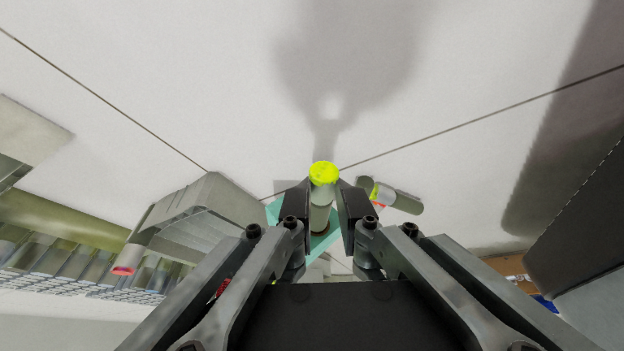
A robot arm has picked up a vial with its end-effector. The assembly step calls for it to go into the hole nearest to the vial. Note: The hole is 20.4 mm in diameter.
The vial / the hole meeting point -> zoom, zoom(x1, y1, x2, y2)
zoom(270, 170, 370, 270)
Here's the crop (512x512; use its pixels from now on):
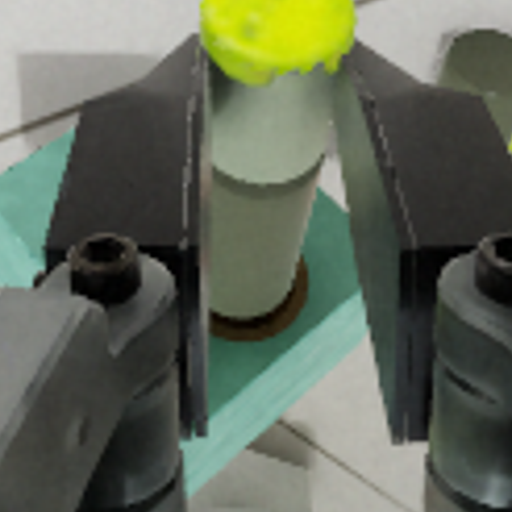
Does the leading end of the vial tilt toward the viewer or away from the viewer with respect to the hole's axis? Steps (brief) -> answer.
If it were straight, the vial would be seen about 28° from end-on
It's seen about 24° from end-on
Its tail end leans 28 - 24 = 4° toward the viewer, so its leading end points away from the viewer
=> Away
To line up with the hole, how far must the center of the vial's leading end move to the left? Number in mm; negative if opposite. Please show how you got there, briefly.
Leading end at [239, 270], hole at [240, 277]
Gap along the axis ≈ 1.8 mm
Pushed straight in, it lands at [238, 275]
Its miss has a component of 2.3 px to the left
Scale that way ≈ 5.39 px/mm
Offset = 2.3 / 5.39 = 0.4 mm
=> -0.4
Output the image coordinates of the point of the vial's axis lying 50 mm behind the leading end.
[261, 127]
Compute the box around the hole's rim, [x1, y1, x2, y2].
[185, 228, 295, 329]
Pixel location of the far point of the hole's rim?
[249, 229]
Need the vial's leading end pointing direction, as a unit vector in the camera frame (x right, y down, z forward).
[-0.04, 0.61, 0.79]
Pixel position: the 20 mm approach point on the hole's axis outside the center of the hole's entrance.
[251, 221]
